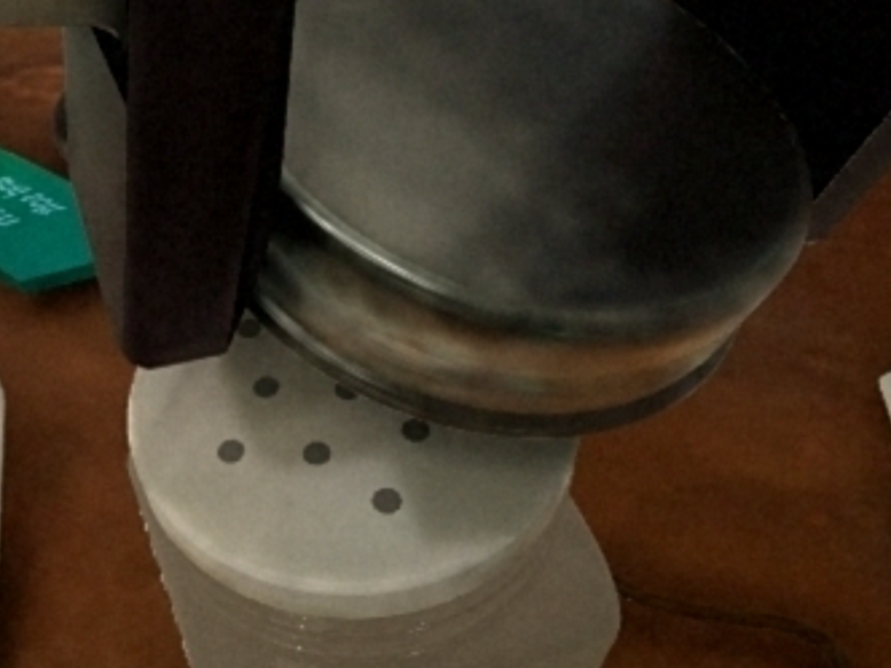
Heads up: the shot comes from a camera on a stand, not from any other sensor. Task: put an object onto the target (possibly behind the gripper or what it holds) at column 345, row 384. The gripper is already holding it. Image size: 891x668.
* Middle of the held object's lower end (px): (465, 206)
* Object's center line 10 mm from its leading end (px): (512, 105)
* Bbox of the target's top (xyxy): [125, 231, 582, 585]
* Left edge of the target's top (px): (127, 377)
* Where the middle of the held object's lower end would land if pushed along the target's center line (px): (455, 302)
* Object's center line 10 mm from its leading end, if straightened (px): (475, 100)
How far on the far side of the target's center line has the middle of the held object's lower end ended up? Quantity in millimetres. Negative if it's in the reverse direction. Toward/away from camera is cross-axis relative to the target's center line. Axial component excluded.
+9.8
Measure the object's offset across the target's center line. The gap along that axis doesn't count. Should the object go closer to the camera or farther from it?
Closer
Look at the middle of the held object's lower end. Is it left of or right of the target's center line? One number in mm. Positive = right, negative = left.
+9.3
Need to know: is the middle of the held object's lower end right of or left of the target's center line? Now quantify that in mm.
9.3 mm right
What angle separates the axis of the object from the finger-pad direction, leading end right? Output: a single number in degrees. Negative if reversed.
-0.1
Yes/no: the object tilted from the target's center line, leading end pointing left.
Yes
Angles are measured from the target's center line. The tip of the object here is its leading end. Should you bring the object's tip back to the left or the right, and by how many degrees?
The right, 14.9°
